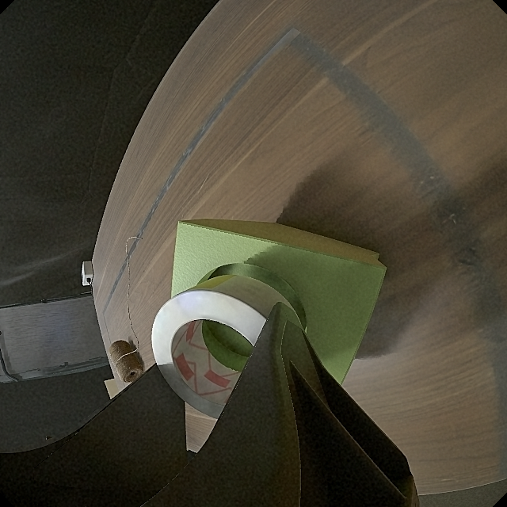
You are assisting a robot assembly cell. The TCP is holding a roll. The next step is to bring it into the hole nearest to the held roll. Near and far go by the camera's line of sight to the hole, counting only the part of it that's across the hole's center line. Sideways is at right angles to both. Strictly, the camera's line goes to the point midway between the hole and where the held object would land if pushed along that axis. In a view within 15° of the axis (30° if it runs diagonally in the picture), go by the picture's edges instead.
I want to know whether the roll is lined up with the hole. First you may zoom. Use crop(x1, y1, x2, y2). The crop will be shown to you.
crop(120, 200, 360, 440)
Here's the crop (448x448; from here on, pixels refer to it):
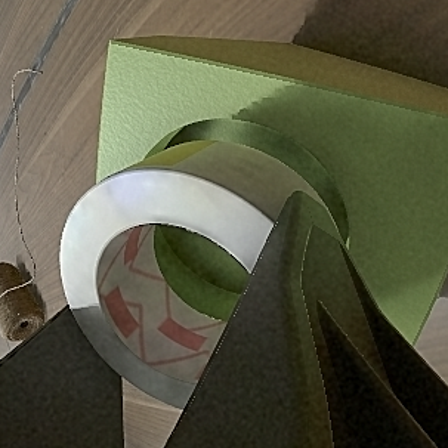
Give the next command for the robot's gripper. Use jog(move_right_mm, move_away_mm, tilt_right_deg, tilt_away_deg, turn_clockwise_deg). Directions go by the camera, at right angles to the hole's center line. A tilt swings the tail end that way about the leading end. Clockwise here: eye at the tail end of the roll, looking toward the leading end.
jog(-1.8, -2.7, 4, 0, 0)
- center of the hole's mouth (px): [231, 232]
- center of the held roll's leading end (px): [222, 258]
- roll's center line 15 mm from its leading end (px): [199, 284]
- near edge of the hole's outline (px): [291, 138]
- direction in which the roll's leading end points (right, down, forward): [0.31, -0.12, 0.94]
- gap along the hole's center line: 10.0 mm
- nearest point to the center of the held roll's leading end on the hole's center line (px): [220, 248]
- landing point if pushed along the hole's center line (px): [232, 242]
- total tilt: 4°
